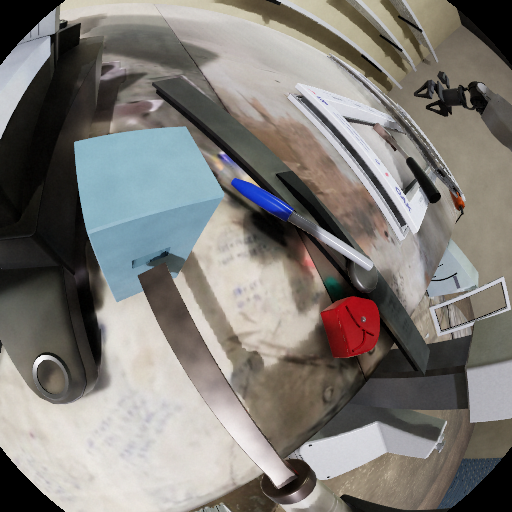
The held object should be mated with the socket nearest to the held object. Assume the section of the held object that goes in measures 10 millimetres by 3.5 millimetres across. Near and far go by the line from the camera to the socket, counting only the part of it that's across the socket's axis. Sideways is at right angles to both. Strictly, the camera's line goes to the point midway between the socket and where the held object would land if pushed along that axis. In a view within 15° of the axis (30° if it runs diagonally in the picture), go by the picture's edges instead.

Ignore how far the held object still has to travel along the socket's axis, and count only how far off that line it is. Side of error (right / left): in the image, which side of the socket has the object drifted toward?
Left
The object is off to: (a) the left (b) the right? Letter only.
a
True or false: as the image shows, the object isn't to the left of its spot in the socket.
False
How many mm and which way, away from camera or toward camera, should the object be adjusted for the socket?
5.7 mm away from the camera.
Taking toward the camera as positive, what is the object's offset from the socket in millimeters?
5.7 mm
